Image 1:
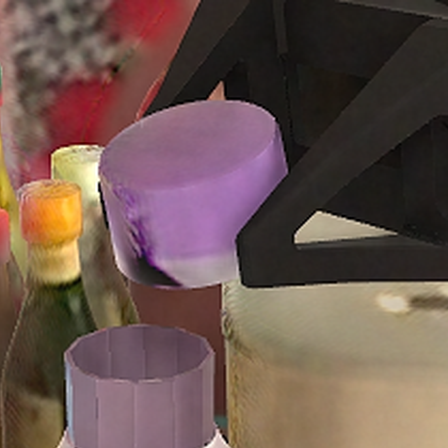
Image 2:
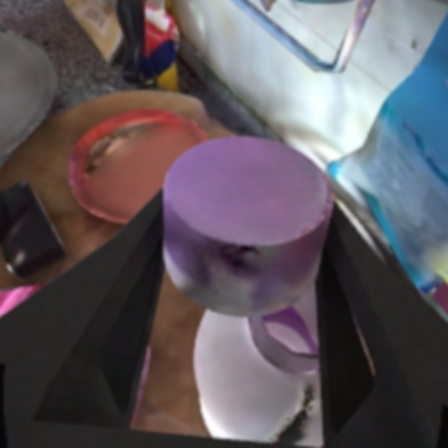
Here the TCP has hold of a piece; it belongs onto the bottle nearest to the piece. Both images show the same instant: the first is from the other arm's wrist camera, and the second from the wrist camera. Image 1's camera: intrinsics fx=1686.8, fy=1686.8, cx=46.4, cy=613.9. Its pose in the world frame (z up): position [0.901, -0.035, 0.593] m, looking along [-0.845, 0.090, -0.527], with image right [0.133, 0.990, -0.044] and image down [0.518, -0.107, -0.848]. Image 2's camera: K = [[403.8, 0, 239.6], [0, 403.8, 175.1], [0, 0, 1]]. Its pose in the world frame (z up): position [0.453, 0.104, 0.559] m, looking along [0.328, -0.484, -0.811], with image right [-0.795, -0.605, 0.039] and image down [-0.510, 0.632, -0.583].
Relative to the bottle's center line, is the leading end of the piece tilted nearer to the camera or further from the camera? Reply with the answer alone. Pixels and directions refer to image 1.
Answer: further
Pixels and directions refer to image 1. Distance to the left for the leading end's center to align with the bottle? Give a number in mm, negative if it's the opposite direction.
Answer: 18.6
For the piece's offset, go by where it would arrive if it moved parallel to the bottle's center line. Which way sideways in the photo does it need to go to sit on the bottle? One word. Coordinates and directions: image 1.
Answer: left
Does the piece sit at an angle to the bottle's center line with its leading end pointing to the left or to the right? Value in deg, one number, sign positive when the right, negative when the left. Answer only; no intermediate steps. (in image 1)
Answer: 11
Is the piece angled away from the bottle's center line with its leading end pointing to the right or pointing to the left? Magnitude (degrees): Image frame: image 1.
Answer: right, 11°
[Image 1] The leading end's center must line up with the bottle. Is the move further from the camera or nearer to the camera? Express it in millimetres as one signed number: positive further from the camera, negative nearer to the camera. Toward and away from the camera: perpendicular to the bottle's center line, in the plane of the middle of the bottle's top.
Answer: 20.8
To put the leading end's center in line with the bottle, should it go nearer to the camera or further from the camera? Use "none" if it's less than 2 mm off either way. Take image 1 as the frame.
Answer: further
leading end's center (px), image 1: (206, 238)
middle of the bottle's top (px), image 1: (139, 352)
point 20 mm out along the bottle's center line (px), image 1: (138, 285)
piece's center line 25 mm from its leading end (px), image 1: (188, 152)
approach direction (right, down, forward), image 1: [0.04, 0.85, 0.53]
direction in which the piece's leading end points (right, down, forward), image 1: [0.25, 0.73, 0.64]
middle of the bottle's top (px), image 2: (307, 301)
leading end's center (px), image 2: (242, 248)
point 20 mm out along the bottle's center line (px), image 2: (317, 283)
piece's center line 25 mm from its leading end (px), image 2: (248, 189)
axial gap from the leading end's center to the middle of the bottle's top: 40.6 mm
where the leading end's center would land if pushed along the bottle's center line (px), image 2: (237, 292)
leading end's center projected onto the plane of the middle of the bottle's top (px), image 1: (205, 381)
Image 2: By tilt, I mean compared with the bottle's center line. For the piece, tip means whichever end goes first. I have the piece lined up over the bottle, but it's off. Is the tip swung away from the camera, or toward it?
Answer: Toward the camera.
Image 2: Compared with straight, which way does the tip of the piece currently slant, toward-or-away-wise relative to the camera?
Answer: Toward the camera
